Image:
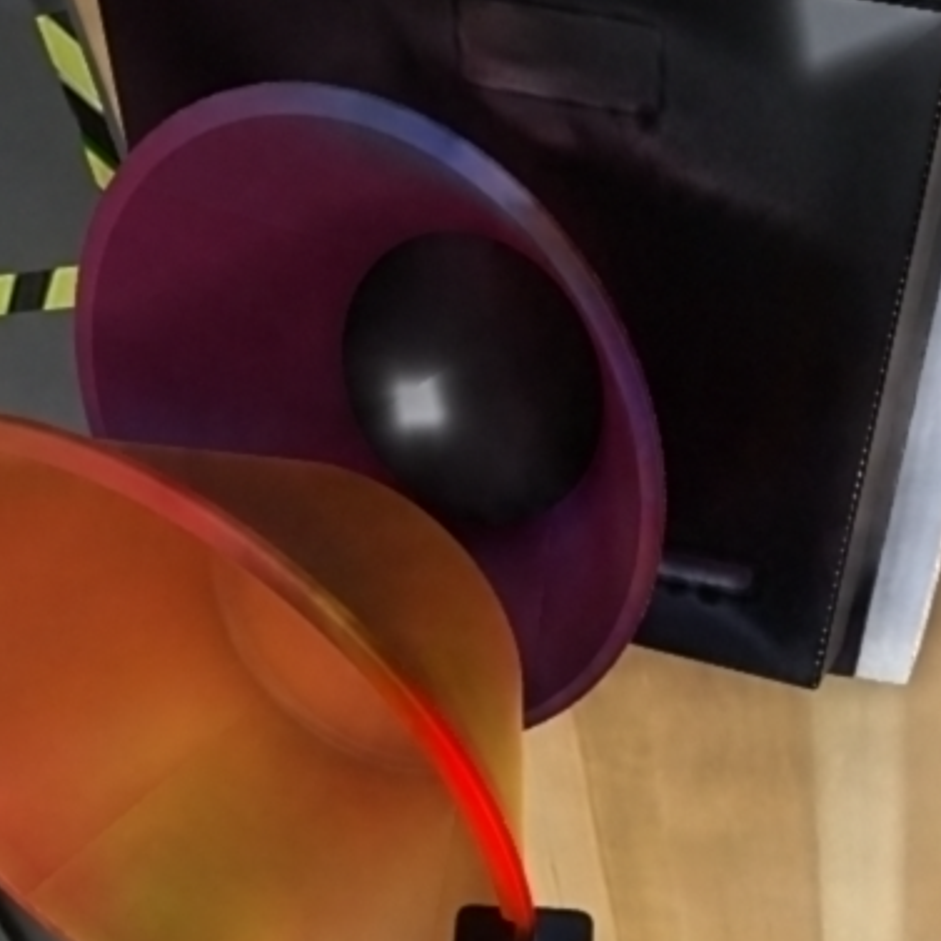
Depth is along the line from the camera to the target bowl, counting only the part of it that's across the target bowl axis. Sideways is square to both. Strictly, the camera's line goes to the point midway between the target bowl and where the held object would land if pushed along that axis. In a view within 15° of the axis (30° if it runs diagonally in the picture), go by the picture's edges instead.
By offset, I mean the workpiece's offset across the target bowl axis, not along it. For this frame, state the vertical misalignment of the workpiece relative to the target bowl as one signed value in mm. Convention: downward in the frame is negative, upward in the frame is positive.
-21.7 mm
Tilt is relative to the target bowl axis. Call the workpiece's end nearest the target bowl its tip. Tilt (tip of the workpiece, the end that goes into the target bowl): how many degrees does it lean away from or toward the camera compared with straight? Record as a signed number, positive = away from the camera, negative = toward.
-5.0°
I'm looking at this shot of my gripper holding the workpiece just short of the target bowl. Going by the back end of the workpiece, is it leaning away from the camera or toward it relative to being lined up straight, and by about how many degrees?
Away from the camera, 5.0°
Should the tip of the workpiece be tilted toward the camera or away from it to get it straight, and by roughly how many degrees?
Away from the camera, 5.0°
